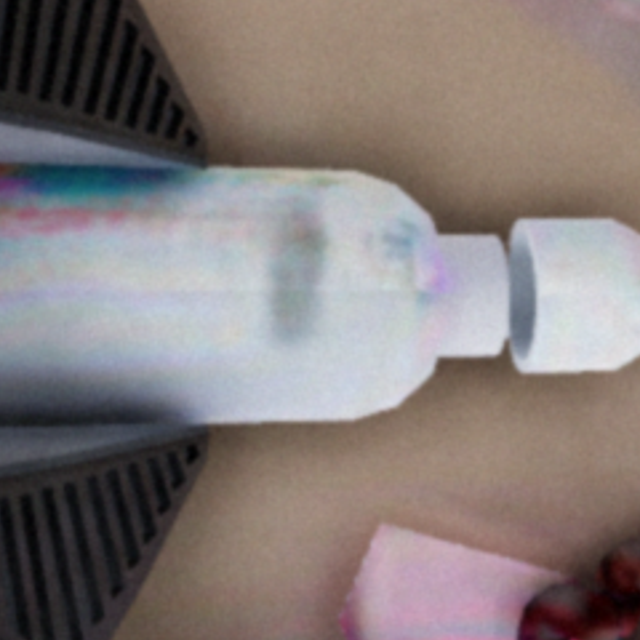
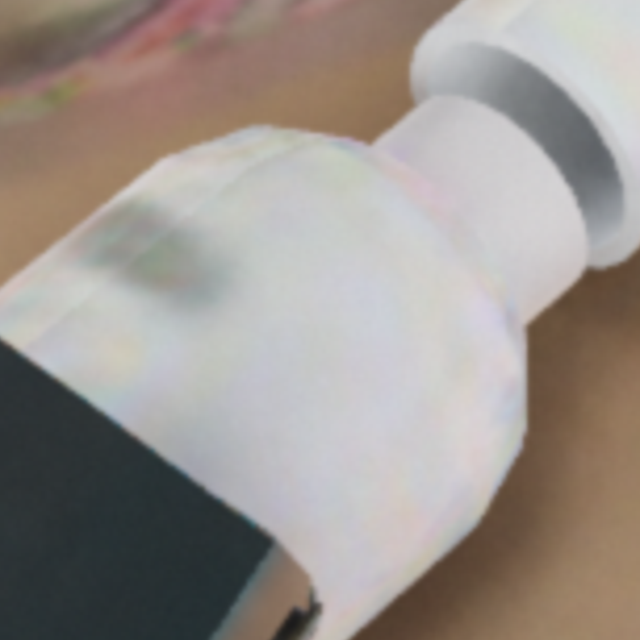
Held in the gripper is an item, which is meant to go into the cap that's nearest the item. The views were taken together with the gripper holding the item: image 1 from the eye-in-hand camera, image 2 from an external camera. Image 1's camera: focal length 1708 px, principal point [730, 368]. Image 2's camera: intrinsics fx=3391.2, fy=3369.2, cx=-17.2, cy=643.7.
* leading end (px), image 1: [494, 295]
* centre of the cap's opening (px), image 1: [521, 295]
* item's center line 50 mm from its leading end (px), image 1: [79, 295]
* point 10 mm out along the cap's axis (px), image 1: [443, 296]
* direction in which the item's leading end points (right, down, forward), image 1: [0.93, -0.02, 0.37]
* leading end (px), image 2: [496, 194]
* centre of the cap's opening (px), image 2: [524, 147]
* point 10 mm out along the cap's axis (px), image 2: [423, 238]
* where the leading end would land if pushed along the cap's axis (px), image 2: [528, 165]
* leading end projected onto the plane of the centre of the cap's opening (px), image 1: [518, 295]
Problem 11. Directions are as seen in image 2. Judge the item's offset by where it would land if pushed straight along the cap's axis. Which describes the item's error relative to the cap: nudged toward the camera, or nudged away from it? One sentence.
It's nudged away from the camera.
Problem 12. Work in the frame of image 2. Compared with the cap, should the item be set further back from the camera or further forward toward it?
Further forward
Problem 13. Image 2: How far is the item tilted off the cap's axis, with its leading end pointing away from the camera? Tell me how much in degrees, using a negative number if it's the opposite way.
1
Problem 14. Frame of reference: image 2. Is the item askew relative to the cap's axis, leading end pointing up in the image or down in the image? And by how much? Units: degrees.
down, 2 deg
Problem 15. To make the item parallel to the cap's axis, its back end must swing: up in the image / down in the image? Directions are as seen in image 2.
down
